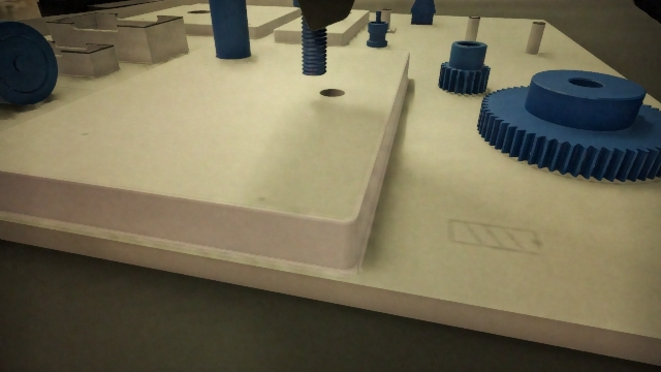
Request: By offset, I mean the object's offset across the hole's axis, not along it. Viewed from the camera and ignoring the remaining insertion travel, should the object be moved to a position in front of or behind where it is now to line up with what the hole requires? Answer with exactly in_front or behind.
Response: behind
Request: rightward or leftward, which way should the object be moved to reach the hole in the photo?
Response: rightward
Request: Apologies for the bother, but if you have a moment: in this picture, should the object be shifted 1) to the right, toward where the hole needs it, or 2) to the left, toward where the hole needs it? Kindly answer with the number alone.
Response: 1
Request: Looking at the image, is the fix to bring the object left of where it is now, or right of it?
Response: The fix is to bring it right.
